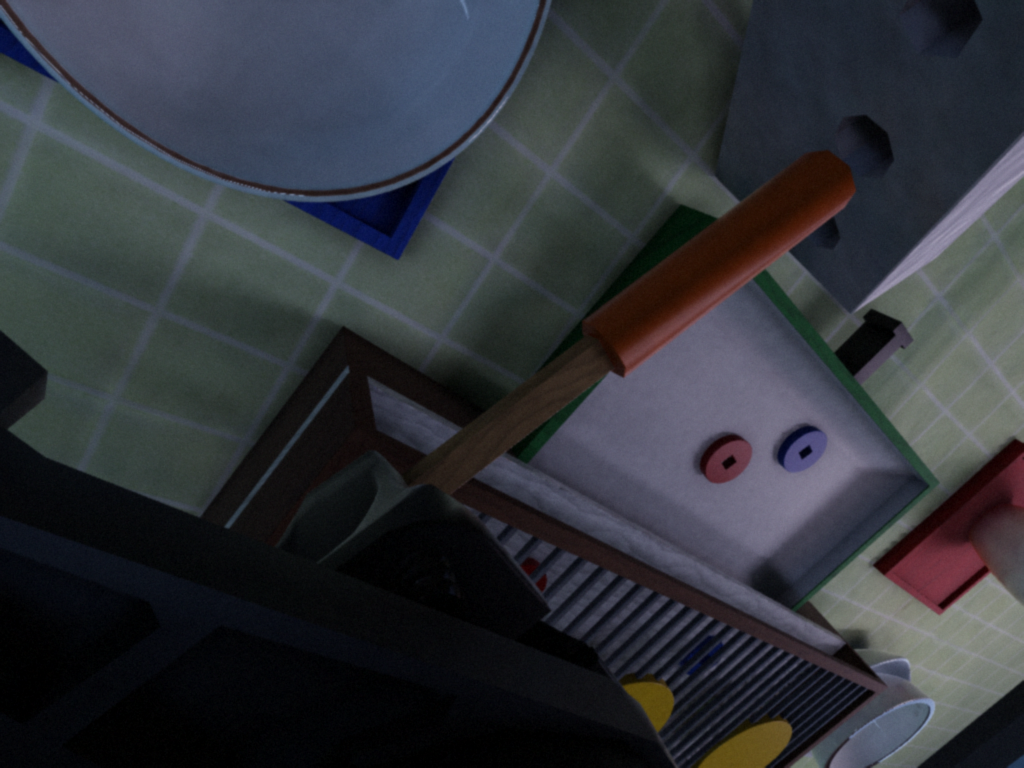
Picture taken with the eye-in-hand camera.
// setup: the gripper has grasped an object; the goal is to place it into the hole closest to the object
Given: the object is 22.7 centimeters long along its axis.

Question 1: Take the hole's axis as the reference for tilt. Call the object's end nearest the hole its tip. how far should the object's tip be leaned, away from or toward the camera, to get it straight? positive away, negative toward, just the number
-8°
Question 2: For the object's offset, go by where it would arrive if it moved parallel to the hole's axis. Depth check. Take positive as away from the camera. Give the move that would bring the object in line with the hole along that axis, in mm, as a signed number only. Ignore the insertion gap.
+12
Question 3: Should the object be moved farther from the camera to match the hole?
Yes
